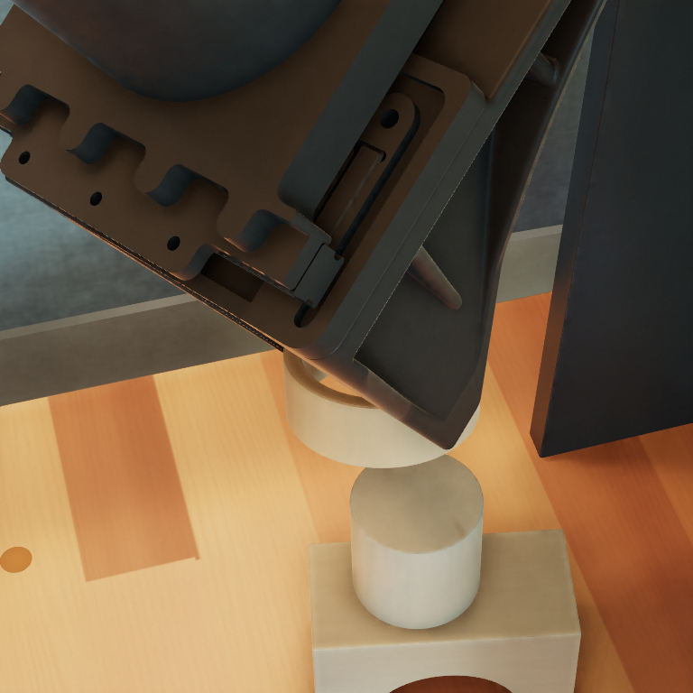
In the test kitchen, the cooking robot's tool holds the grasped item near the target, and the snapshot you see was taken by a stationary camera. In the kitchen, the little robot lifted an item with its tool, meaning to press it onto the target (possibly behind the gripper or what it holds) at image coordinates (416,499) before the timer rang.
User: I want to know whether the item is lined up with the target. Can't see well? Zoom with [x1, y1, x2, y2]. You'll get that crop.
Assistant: [170, 300, 560, 690]
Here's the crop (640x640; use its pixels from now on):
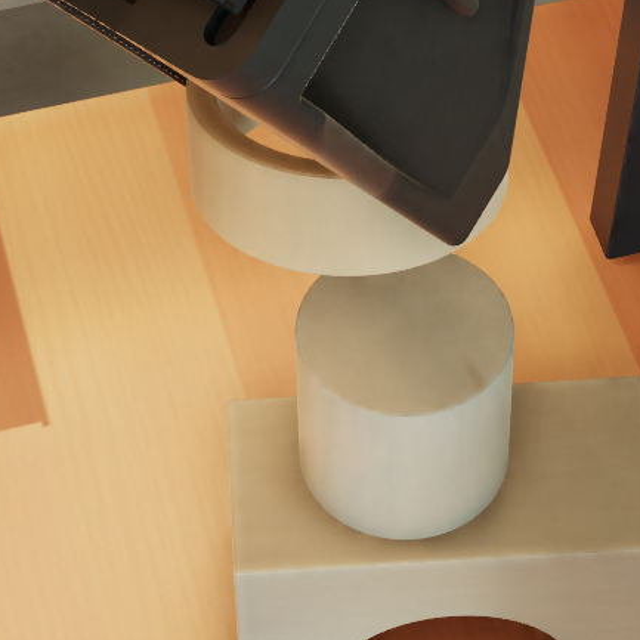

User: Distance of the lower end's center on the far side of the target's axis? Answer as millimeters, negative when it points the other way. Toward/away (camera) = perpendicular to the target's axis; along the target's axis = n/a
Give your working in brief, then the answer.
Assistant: Lower end at [348, 179], target at [404, 327]
Gap along the axis ≈ 22.3 mm
Pushed straight on, it lands at [350, 289]
Its miss has a component of 37.6 px farther from the camera
Scale that way ≈ 5.96 px/mm
Offset = 37.6 / 5.96 = 6.3 mm
Final answer: 6.3

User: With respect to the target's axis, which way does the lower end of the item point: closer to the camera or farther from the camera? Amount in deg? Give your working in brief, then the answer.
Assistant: If it were straight, the item would be seen about 41° from end-on
It's seen about 53° from end-on
Its upper end leans 53 - 41 = 12° farther from the camera, so its lower end points closer to the camera
Final answer: 12° closer

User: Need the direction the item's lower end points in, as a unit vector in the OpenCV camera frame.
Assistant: [0.02, 0.82, 0.57]
